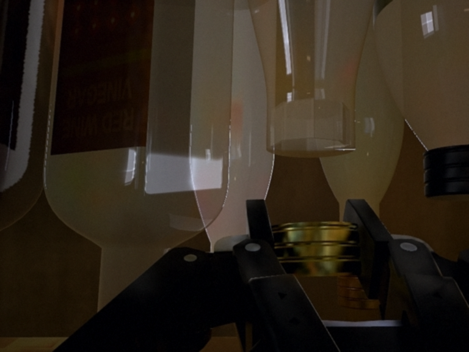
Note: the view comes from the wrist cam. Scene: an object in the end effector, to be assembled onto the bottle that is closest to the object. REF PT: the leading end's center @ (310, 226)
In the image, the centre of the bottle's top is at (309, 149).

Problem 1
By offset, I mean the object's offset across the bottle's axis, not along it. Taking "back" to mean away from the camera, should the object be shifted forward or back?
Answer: forward
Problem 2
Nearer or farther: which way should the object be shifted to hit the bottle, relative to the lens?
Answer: Nearer
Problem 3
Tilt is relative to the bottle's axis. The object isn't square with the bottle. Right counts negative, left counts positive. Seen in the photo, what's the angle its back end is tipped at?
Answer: -4°
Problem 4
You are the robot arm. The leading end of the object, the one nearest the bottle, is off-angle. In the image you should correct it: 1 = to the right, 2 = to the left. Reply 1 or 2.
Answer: 1
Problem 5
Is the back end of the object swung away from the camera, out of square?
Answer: No
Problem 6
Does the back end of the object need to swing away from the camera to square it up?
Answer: Yes
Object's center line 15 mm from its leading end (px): (312, 268)
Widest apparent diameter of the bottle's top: 89 px
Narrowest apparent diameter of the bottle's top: 18 px
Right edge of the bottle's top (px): (355, 149)
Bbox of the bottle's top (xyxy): [265, 139, 355, 157]
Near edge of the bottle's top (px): (310, 139)
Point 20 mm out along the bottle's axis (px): (309, 203)
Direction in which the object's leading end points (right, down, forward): [-0.02, -0.98, 0.22]
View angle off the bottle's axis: 78°
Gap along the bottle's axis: 28.0 mm
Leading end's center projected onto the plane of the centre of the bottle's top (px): (310, 152)
